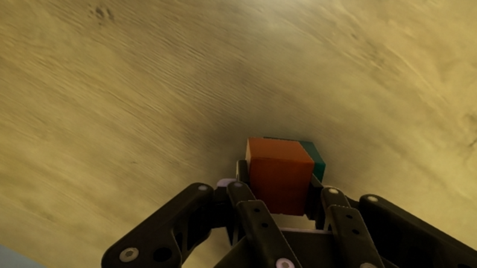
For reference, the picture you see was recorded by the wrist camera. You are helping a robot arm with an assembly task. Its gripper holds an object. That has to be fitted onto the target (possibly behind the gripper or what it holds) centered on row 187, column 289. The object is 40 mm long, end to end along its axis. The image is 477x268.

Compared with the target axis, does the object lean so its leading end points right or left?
Left

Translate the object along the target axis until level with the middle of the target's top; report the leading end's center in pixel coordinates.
(269, 159)

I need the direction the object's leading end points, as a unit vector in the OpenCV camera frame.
[0.00, -0.29, 0.96]

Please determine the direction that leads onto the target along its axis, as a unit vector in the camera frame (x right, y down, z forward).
[0.09, -0.32, 0.94]

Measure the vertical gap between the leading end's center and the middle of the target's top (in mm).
4.7 mm

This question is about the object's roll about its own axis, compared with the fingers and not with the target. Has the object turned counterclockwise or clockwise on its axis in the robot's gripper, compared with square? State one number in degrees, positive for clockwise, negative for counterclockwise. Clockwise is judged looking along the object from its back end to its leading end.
1

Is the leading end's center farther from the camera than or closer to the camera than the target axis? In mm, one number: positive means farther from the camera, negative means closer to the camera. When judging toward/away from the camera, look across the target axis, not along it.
-28.3

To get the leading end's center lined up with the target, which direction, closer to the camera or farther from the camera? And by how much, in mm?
Farther, 28.3 mm

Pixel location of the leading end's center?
(269, 161)

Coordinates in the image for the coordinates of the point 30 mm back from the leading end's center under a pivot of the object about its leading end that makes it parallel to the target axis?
(271, 181)

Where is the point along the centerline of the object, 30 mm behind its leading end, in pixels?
(275, 180)

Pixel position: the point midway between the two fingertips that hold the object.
(270, 174)

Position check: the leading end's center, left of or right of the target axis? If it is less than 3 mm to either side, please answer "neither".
Left

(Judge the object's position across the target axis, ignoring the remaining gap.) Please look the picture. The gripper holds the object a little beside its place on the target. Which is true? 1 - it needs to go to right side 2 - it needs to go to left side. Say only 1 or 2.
1
